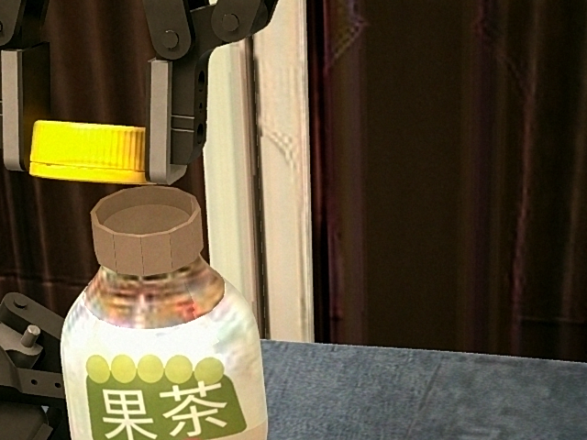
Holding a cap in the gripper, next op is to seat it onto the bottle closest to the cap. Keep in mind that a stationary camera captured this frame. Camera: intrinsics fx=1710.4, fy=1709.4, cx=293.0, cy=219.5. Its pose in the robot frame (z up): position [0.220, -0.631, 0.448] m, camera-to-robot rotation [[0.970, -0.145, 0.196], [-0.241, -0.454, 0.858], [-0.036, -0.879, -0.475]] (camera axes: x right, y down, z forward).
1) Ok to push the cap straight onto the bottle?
Not yet. Swing the cap's upper end 9.2° left and 24.4° closer to the camera, pivoting on its bottom. Shift the cap 14.7 mm right and 4.9 mm closer to the camera. Then push it straight on.

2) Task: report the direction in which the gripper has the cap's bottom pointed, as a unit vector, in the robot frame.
[-0.20, -0.39, -0.90]

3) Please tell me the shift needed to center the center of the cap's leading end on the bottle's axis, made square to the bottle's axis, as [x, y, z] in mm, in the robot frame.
[14.1, -6.5, 0.0]

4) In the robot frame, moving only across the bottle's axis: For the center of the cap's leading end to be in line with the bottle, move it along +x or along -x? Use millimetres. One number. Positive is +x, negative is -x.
14.1

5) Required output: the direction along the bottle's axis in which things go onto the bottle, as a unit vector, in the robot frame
[0.00, 0.00, -1.00]

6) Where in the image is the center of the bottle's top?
(145, 210)

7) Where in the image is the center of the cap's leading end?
(94, 179)

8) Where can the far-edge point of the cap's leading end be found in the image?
(90, 176)

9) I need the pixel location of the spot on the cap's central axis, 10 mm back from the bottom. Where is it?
(96, 146)

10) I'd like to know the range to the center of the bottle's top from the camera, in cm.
52.7 cm

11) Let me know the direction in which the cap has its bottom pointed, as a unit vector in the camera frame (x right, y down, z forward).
[-0.07, 1.00, 0.06]

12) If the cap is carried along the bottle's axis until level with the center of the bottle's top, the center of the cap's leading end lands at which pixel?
(97, 207)
